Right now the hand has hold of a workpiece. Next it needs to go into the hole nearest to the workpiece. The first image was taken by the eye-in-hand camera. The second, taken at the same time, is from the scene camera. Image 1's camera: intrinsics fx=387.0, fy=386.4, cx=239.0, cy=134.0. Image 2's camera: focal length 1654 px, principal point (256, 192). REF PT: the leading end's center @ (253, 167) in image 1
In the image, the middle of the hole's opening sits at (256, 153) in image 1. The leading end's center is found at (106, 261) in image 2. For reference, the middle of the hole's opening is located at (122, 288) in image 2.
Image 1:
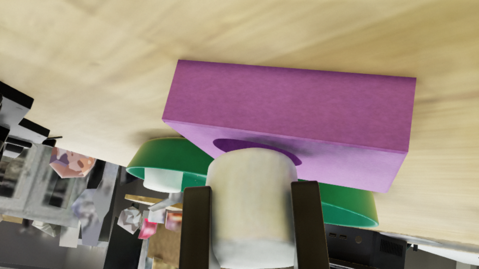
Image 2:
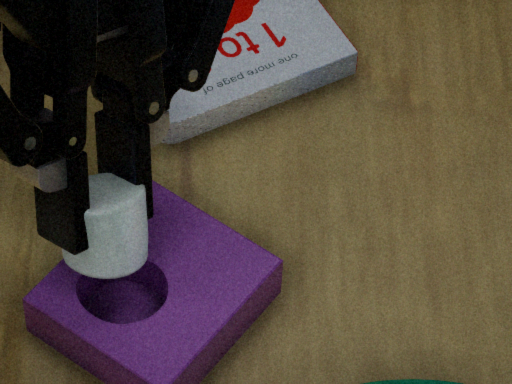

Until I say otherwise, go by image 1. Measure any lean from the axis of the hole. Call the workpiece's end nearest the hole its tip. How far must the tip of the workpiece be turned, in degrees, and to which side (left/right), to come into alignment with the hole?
12 degrees, right
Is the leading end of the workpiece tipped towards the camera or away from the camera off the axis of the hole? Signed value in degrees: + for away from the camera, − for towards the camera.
19
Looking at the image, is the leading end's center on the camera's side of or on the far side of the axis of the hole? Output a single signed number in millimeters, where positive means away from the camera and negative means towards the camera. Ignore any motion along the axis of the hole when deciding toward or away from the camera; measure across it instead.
-9.0
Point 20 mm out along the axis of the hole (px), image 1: (244, 211)
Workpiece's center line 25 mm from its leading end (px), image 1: (255, 245)
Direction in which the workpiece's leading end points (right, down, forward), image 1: [0.00, -0.84, 0.55]
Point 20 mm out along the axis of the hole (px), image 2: (120, 255)
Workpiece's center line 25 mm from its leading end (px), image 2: (102, 200)
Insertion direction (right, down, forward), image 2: [-0.03, 0.61, 0.79]
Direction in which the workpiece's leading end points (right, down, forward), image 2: [0.00, 0.87, 0.50]
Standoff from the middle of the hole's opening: 6.4 mm
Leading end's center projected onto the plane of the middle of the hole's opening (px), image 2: (107, 272)
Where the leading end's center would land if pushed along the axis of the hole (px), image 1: (257, 147)
